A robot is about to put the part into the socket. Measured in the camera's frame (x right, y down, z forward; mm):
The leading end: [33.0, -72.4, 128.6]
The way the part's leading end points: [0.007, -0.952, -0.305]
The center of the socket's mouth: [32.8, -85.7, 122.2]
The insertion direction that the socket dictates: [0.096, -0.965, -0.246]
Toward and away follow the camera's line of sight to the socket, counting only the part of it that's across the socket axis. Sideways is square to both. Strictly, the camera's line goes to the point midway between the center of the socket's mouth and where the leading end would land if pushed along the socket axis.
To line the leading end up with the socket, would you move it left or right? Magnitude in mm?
left, 0.9 mm

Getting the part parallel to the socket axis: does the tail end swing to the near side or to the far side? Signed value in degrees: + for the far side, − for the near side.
-4.4

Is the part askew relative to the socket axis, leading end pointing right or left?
left

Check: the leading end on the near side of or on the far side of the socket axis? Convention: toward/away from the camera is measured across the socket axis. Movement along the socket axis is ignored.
far side
